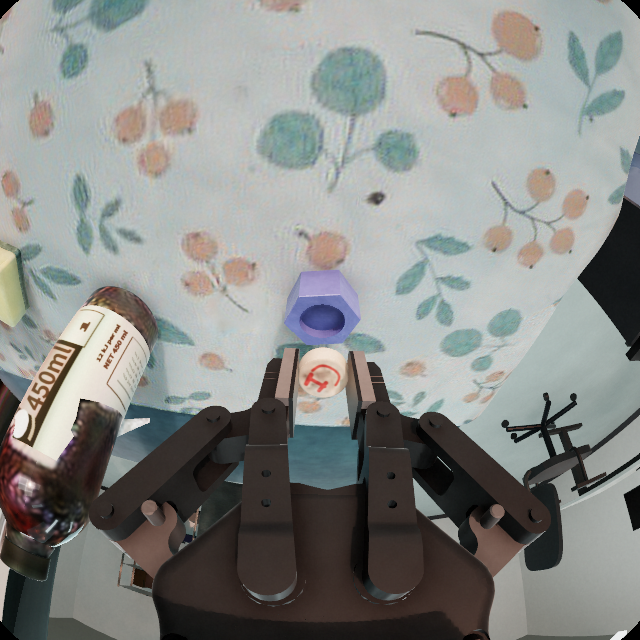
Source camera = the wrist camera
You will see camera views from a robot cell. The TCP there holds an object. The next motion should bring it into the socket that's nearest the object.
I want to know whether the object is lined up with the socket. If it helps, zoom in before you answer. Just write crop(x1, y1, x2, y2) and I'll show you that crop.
crop(250, 270, 390, 410)
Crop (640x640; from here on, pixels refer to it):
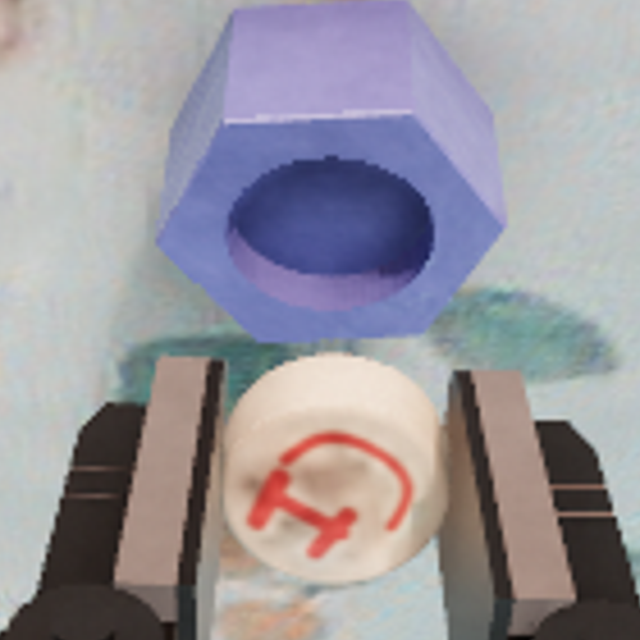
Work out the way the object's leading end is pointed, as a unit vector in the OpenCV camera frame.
[0.01, -0.43, 0.90]
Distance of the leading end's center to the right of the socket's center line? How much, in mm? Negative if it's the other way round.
1
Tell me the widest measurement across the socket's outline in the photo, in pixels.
209
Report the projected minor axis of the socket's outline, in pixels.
151
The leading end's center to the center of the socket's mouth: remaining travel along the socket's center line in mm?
32 mm
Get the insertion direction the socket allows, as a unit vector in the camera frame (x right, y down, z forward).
[0.01, -0.68, 0.73]
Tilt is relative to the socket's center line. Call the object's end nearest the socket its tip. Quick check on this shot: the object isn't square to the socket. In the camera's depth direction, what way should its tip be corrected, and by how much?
Toward the camera, 18°
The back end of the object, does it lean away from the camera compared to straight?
No
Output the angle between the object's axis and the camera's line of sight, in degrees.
34
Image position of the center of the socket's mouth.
[330, 237]
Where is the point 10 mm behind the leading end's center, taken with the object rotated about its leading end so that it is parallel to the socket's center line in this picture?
[334, 521]
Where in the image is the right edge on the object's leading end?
[444, 444]
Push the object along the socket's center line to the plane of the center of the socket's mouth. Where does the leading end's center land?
[335, 238]
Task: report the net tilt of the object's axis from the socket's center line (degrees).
18
